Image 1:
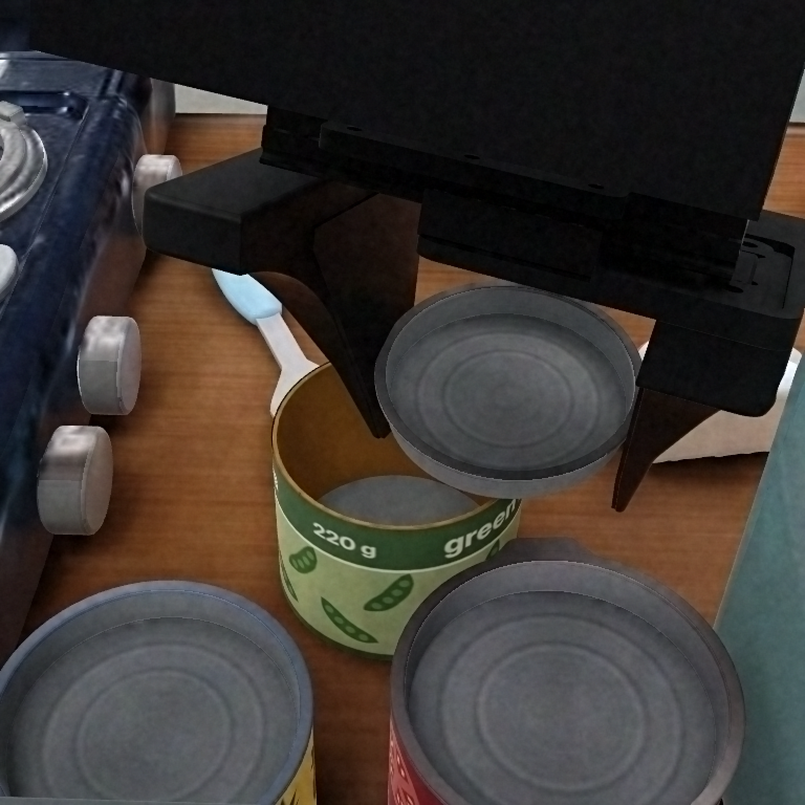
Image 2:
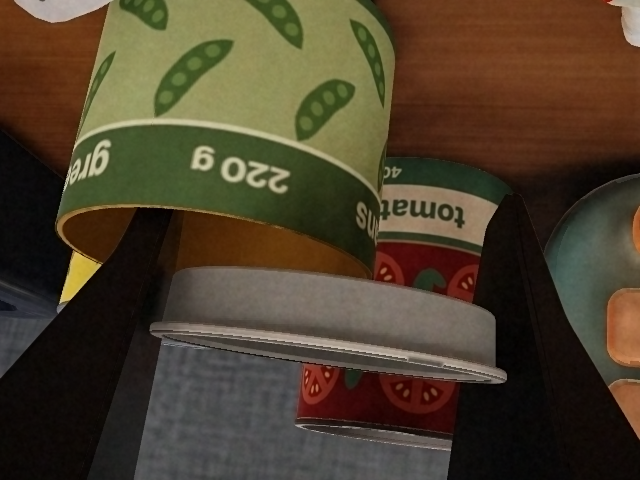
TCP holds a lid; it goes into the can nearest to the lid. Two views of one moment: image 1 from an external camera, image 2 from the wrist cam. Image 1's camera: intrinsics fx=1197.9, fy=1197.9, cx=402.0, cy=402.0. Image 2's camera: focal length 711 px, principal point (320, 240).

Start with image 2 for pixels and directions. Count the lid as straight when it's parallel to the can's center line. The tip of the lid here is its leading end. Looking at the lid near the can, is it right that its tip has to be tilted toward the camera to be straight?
No
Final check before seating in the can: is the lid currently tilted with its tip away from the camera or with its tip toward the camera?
It is tilted with its tip 5.6° toward the camera.
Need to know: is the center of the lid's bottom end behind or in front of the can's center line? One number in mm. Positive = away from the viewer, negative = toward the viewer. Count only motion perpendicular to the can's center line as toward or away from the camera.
-12
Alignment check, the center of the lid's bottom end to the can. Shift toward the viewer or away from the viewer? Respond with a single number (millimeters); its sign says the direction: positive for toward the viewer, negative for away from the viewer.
-12
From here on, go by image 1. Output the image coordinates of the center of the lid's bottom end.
(506, 402)
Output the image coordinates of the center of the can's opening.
(400, 431)
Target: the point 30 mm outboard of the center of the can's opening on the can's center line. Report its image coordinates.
(402, 337)
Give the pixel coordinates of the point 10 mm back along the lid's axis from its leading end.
(509, 374)
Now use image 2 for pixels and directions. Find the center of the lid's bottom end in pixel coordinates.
(332, 300)
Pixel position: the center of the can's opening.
(217, 262)
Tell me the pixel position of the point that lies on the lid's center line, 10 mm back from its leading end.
(325, 354)
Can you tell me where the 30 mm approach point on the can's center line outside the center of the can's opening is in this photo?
(189, 414)
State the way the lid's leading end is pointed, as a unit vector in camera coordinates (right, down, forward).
[0.13, -0.97, 0.21]
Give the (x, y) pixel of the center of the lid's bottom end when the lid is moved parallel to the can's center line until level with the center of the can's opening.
(337, 265)
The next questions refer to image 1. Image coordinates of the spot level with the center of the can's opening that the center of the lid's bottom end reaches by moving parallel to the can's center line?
(504, 422)
